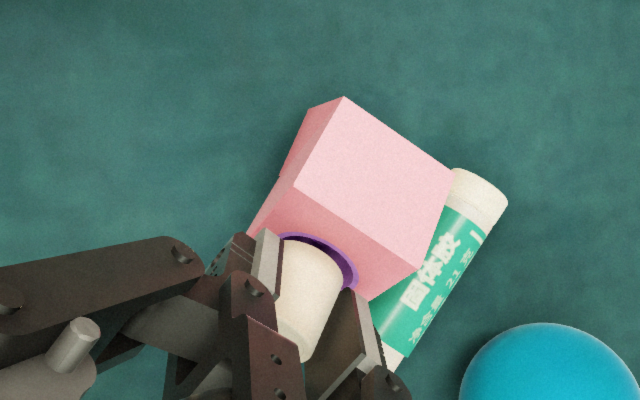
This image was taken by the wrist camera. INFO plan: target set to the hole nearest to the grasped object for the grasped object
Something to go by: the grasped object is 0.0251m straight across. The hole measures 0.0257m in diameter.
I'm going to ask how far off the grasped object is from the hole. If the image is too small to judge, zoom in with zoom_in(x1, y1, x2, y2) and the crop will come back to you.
zoom_in(200, 160, 380, 340)
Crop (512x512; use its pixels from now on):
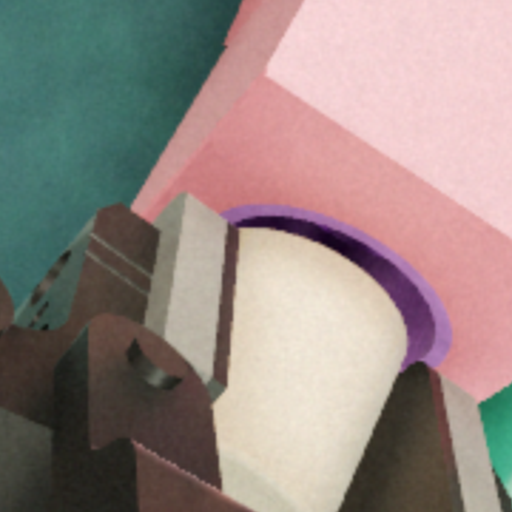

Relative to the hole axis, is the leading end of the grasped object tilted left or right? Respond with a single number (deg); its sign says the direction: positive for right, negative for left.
-0.6

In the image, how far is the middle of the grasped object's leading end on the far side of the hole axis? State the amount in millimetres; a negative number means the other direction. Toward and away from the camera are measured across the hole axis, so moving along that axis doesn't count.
0

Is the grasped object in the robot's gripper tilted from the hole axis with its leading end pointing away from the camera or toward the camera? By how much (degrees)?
3.1° away

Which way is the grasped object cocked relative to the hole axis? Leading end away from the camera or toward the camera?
Away

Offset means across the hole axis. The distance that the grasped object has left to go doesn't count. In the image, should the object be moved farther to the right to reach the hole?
Yes

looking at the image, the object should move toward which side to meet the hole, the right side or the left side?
the right side
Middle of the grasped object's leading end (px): [297, 307]
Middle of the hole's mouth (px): [323, 295]
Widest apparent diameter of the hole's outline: 240 px
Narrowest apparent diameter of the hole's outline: 124 px
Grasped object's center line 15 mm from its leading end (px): [242, 419]
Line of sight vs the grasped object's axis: 56.7°
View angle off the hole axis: 59.1°
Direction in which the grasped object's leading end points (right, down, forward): [0.36, -0.69, 0.63]
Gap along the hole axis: 3 mm
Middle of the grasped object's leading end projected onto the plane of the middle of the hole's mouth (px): [307, 286]
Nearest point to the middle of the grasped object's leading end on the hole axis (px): [313, 316]
